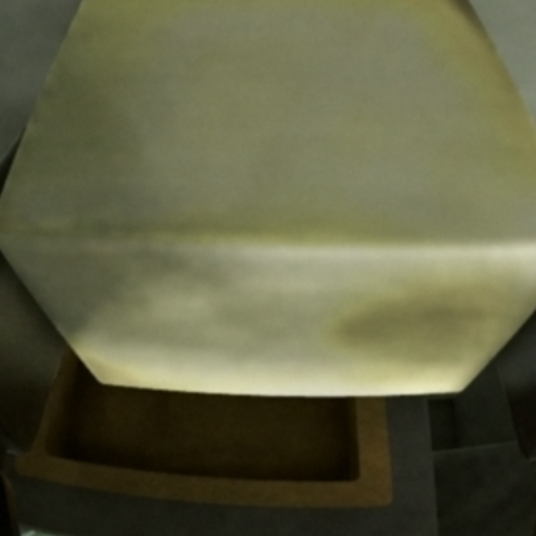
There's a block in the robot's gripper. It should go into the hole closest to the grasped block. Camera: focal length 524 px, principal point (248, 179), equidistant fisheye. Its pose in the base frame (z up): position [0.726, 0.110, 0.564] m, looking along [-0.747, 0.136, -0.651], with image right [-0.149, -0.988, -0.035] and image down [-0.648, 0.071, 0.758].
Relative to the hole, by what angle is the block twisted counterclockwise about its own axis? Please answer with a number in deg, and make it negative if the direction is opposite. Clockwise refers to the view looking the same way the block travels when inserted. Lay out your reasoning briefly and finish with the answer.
Across its leading end, its midline runs from (115, 257) to (441, 260)
Matched to the hole, that would run from (115, 256) to (441, 261)
So it's rolled about 0°
Answer: 0

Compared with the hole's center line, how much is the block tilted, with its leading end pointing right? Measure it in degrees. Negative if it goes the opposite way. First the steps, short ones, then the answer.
Leading end at (279, 261)
30 mm back along its center line: (285, 127)
If it were straight, that would be at (288, 124)
The difference has a component of 2.8 px left
At about 8.6 px/mm, that's 2.8 / 8.6 = 0.3 mm
Its back end leans asin(0.3 / 30) = 1° that way, so its leading end points right
Answer: 1

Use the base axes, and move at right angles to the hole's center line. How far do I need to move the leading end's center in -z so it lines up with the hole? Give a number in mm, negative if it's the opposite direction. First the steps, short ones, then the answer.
Move right ≈ -14.2 mm, along [-0.14, -0.99, -0.10]
Move away from the camera ≈ -5.8 mm, along [0.01, 0.10, -0.99]
z: -14.2 × -0.1 + -5.8 × -0.99 = 7.2 mm
Answer: -7.2

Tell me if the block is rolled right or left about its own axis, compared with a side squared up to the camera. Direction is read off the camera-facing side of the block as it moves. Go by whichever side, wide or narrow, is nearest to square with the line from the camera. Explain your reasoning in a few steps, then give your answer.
Across its leading end, its midline runs from (115, 257) to (441, 260)
Square to the camera, that would run from (116, 250) to (442, 267)
So it's rolled about 3° right
Answer: Right

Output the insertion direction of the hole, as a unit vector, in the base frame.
[-0.99, 0.14, 0.00]

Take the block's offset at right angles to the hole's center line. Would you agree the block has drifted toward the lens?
No

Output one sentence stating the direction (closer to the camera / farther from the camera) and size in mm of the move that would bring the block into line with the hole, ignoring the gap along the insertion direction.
Move it 5.8 mm closer to the camera.

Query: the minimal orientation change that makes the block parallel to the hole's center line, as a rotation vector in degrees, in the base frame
[0, 1, -1]

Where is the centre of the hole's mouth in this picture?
(203, 351)

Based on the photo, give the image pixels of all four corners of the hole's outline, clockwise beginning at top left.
(85, 239), (345, 246), (359, 480), (38, 458)

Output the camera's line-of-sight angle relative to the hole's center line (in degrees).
23°

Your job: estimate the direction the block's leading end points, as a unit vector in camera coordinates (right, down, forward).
[0.02, 0.64, 0.77]

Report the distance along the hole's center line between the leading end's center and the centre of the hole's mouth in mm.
21.6 mm

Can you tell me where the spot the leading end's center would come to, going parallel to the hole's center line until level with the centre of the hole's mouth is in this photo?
(275, 319)

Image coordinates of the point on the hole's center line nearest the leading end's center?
(191, 299)
